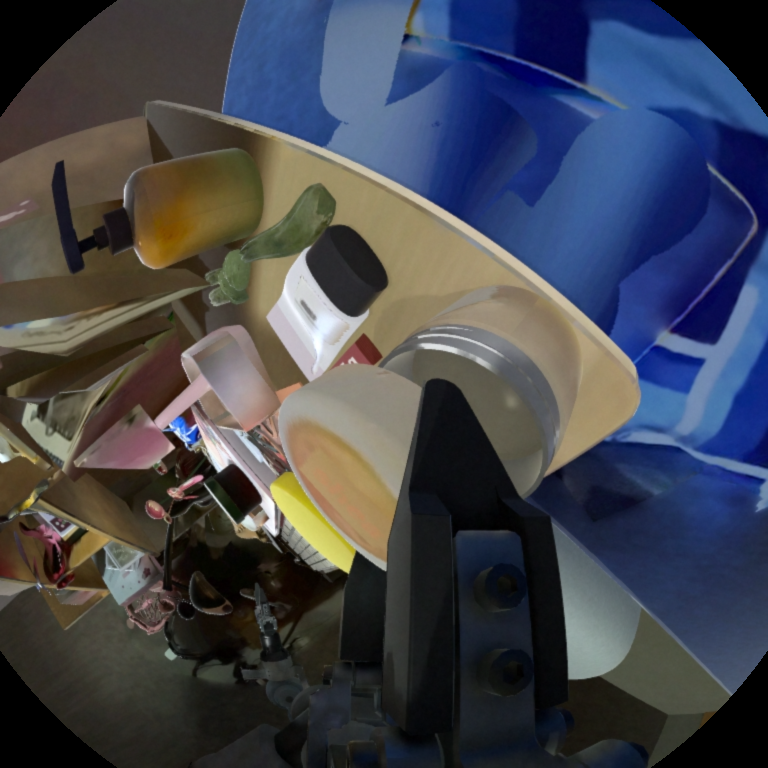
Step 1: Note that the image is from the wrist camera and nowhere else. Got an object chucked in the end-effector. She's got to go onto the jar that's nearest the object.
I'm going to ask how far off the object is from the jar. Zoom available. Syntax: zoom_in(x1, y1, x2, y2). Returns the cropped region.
zoom_in(240, 250, 620, 630)
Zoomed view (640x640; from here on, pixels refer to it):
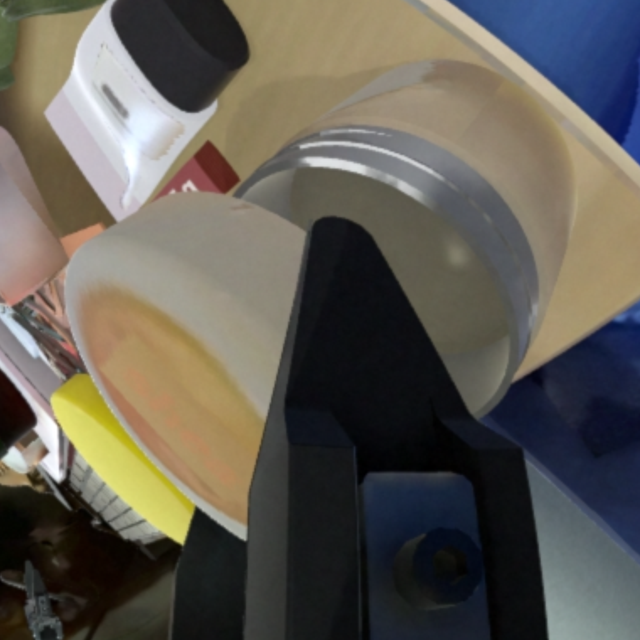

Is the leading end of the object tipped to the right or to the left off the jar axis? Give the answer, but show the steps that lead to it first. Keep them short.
Leading end at (262, 374)
10 mm back along its center line: (223, 411)
If it were straight, that would be at (225, 414)
The difference has a component of 3.2 px to the left
At about 6.15 px/mm, that's 3.2 / 6.15 = 0.5 mm
Its back end leans asin(0.5 / 10) = 3° that way, so its leading end points to the right
Answer: right

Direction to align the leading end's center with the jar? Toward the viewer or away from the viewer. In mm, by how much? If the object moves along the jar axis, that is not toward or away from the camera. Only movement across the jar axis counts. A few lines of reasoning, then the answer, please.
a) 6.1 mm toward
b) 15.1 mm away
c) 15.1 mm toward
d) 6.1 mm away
Leading end at (262, 374), jar at (352, 315)
Gap along the axis ≈ 17.8 mm
Pushed straight on, it lands at (318, 313)
Its miss has a component of 20.6 px away from the viewer
Scale that way ≈ 3.37 px/mm
Offset = 20.6 / 3.37 = 6.1 mm
Answer: a

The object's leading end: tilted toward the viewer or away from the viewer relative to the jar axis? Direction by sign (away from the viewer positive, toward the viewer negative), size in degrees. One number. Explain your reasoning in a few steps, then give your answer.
If it were straight, the object would be seen about 61° from end-on
It's seen about 61° from end-on
Its back end leans 61 - 61 = 0°
Answer: 0
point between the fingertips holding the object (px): (267, 342)
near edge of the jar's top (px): (444, 207)
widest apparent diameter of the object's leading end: 401 px
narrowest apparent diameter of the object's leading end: 214 px
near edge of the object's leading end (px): (350, 263)
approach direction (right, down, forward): [0.61, -0.50, 0.62]
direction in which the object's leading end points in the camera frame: [0.65, -0.46, 0.61]
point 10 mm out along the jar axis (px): (323, 350)
